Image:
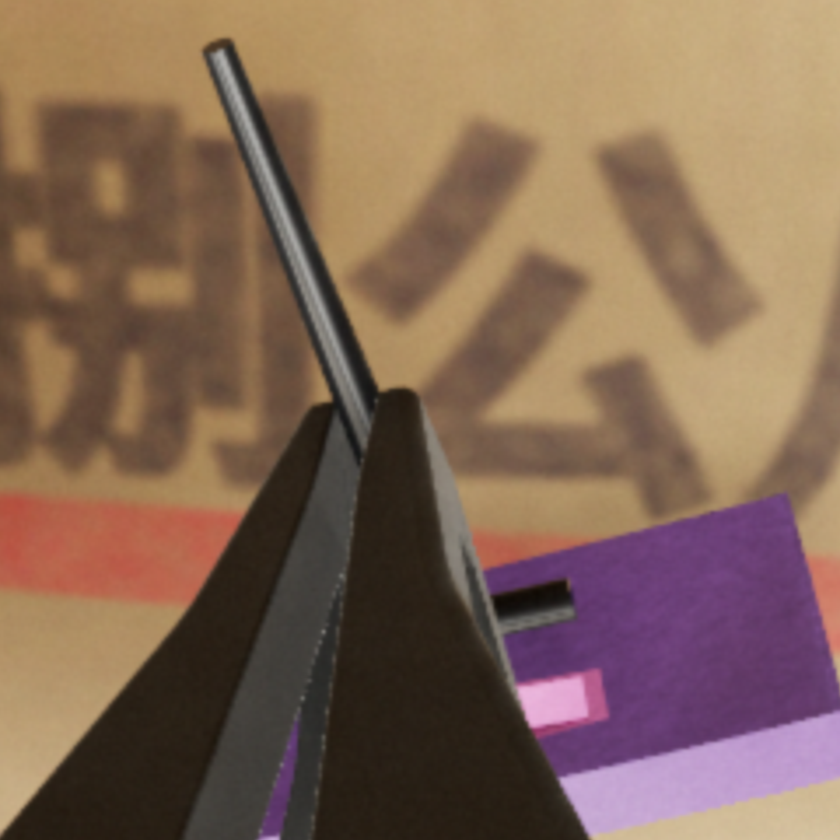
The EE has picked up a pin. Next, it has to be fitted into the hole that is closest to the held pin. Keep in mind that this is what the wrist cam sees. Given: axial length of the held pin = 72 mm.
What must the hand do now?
Swing the pin's tail end 16° toward the bottom of the picture, pivoting on its leading end. Shift the pin 4.7 mm left and 1.3 mm toward the top of the picture. Then guide it straight in.
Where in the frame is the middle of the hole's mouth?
(471, 723)
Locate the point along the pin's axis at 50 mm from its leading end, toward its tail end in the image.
(304, 266)
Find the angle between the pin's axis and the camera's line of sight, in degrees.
45°
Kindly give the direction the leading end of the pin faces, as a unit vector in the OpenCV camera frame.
[0.30, 0.74, 0.61]
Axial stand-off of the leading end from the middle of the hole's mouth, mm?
24.6 mm
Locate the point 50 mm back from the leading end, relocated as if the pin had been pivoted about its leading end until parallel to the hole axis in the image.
(283, 373)
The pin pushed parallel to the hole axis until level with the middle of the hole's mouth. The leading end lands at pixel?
(507, 727)
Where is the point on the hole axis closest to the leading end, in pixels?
(412, 637)
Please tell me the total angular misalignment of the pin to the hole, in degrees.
16°
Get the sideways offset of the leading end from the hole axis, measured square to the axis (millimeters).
4.8 mm
